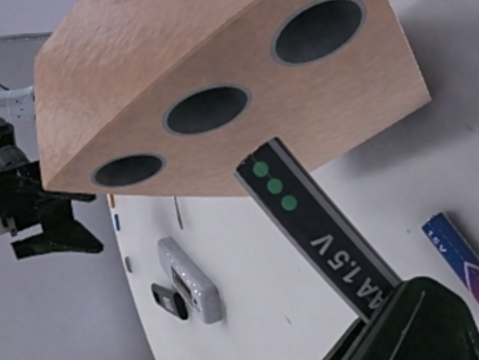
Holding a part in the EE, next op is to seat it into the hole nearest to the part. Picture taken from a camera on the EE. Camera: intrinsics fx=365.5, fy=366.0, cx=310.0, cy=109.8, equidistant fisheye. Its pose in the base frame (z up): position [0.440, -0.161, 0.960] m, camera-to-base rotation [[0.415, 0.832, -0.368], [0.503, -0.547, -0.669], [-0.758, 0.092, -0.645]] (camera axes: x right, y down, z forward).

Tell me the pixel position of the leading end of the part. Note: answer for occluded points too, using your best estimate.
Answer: [254, 153]
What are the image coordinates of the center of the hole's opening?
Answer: [207, 112]
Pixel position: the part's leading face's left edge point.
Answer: [231, 171]
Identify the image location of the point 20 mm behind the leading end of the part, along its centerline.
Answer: [328, 240]
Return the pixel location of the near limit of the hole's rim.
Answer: [198, 91]
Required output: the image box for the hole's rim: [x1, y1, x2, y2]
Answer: [167, 86, 247, 134]
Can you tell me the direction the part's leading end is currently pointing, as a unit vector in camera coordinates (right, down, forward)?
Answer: [-0.65, -0.75, 0.12]
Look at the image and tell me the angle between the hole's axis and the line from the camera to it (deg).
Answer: 62
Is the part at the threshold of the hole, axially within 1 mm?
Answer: No
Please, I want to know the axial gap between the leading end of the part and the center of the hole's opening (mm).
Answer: 11.5
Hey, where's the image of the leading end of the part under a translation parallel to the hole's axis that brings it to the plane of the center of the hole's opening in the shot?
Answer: [232, 99]
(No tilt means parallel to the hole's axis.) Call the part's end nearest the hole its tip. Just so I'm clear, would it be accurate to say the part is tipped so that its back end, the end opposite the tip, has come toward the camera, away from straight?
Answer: No
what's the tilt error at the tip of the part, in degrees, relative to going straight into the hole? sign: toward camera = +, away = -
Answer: +11°
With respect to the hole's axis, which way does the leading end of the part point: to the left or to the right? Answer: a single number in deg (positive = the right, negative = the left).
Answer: -17
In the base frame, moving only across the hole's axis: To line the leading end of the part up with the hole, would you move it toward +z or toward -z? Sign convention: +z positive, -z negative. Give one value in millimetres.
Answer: 3.8
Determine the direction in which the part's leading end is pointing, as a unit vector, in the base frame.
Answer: [-0.94, 0.01, 0.34]
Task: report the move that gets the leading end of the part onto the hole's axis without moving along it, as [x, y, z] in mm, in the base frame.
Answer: [0.0, -3.7, 3.8]
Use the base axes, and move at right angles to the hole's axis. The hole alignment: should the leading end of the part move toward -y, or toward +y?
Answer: -y
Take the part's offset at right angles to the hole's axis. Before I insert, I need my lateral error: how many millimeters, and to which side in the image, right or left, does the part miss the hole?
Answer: 5.1 mm, right
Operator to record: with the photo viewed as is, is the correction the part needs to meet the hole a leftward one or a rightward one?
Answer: Leftward
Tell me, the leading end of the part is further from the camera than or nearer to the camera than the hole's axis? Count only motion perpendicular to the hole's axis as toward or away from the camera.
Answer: Nearer
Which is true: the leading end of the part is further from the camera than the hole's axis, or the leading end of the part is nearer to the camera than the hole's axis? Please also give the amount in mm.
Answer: 1.4 mm nearer
